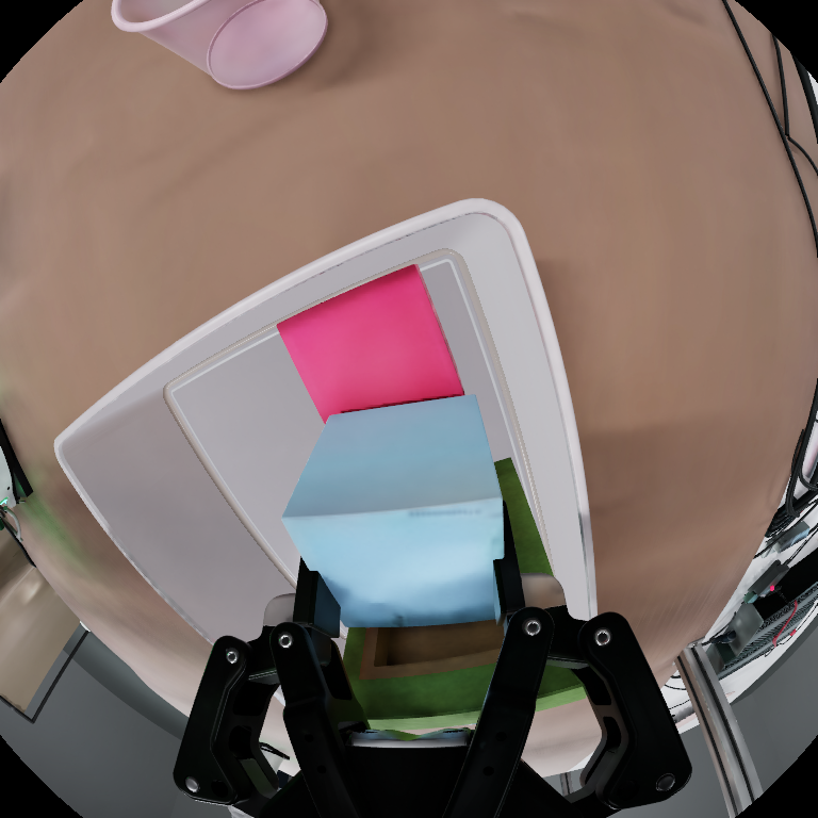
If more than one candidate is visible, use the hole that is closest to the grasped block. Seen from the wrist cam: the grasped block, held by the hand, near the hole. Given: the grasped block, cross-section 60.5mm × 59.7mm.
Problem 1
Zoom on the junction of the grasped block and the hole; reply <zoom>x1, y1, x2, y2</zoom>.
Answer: <zoom>230, 350, 570, 690</zoom>
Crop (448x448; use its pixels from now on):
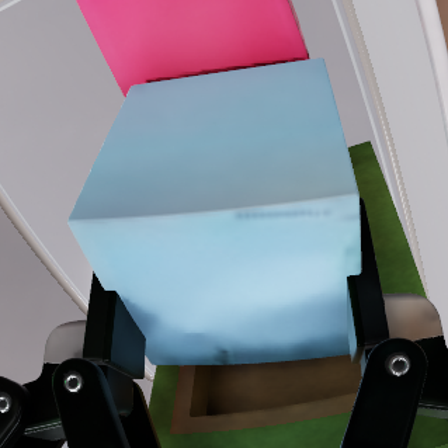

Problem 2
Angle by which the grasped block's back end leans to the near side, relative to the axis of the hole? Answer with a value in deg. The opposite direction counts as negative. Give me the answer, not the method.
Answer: 7

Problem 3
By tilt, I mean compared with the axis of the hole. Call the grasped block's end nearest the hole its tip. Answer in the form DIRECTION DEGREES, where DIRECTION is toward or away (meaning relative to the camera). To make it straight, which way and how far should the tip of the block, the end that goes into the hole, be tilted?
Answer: toward 7

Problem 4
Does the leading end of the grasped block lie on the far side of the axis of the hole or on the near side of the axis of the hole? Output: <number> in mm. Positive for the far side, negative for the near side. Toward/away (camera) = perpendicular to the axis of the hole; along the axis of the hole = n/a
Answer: 4.3

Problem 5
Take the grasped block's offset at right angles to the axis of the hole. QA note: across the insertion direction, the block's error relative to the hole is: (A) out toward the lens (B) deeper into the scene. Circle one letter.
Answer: B

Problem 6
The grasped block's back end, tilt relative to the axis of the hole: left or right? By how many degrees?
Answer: right, 8°

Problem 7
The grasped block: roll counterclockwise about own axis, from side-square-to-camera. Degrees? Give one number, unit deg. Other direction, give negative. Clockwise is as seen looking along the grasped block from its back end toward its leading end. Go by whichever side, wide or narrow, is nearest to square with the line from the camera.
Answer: -12
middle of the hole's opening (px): (280, 329)
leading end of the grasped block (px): (255, 282)
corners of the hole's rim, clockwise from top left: (206, 282), (354, 246), (383, 386), (189, 417)
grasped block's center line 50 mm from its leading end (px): (224, 161)
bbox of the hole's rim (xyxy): [189, 246, 383, 417]
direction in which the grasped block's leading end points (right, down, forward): [0.18, 0.88, 0.44]
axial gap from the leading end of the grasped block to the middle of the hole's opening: 22.0 mm
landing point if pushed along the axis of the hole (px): (276, 321)
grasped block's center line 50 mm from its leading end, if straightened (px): (194, 160)
